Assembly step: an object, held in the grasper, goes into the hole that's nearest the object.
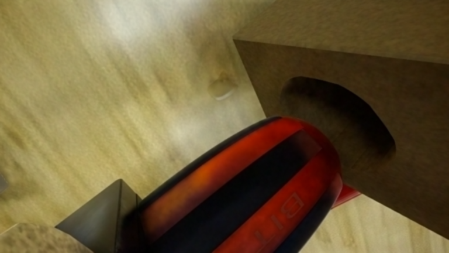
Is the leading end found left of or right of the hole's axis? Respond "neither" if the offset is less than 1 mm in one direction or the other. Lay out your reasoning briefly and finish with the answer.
Leading end at (315, 141), hole at (328, 126)
Gap along the axis ≈ 5.2 mm
Pushed straight in, it lands at (328, 127)
Its miss has a component of 0.5 px right
Scale that way ≈ 4.09 px/mm
Offset = 0.5 / 4.09 = 0.1 mm
Final answer: neither
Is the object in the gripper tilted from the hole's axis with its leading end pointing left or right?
Right
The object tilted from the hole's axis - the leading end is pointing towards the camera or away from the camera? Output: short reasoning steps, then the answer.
If it were straight, the object would be seen about 63° from end-on
It's seen about 67° from end-on
Its rear end leans 67 - 63 = 4° away from the camera, so its leading end points towards the camera
Final answer: Towards
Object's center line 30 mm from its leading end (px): (223, 221)
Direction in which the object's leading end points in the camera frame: [0.77, -0.61, 0.16]
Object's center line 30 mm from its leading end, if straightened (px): (233, 233)
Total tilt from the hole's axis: 7 degrees
